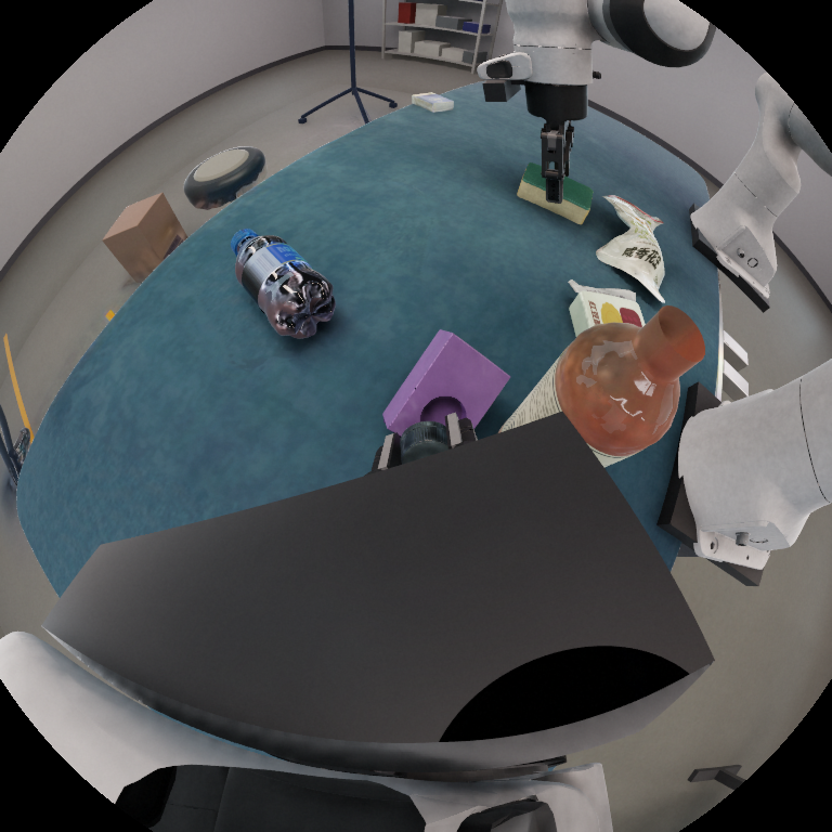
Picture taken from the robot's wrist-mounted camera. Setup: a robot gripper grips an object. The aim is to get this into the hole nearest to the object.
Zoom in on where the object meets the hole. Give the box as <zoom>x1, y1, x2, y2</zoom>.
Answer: <zoom>340, 320, 490, 470</zoom>
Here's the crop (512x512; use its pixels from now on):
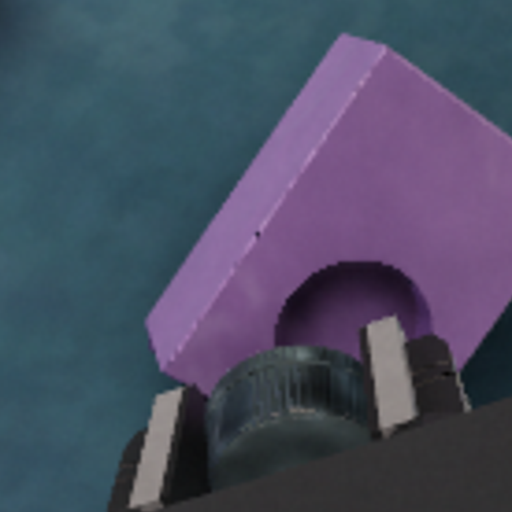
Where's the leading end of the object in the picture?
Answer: (296, 412)
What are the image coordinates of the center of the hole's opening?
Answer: (354, 338)
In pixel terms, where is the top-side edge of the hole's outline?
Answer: (356, 259)
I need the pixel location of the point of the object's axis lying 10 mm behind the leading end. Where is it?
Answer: (301, 453)
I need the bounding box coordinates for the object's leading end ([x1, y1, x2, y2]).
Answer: [205, 343, 386, 474]
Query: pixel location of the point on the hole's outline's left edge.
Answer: (273, 343)
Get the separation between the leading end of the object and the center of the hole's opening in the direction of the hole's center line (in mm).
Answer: 25.5 mm
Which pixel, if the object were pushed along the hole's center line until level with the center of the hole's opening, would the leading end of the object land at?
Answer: (268, 362)
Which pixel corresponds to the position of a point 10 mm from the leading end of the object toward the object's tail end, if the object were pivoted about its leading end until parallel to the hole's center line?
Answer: (309, 435)
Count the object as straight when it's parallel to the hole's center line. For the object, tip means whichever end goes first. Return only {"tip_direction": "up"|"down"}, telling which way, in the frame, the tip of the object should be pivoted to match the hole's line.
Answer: {"tip_direction": "down"}
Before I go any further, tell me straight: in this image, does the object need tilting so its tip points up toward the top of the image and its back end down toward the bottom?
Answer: No
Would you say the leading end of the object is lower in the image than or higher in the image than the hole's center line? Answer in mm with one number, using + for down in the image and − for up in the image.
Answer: 3.8
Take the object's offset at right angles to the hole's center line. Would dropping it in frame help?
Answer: No
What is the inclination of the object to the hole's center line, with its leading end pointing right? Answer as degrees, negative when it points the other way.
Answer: 6.9
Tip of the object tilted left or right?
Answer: Right
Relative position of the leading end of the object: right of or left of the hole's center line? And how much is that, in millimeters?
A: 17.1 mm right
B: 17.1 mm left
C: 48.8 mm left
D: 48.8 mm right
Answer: B
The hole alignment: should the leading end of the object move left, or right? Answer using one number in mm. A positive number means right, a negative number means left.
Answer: 17.1
